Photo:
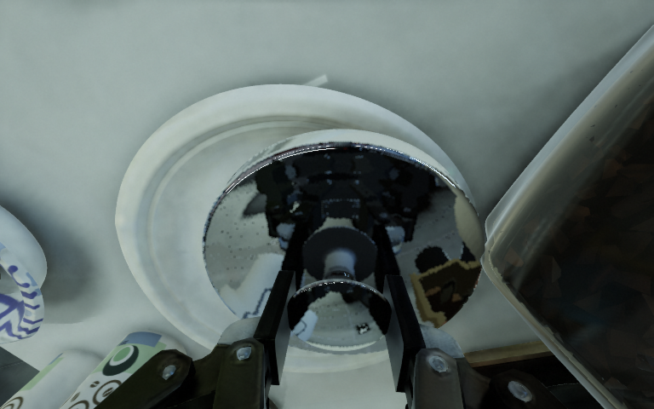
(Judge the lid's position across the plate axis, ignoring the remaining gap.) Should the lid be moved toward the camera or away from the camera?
away from the camera

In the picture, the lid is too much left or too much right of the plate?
Too much right

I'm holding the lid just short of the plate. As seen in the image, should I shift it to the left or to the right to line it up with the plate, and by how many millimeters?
To the left, 22.2 mm
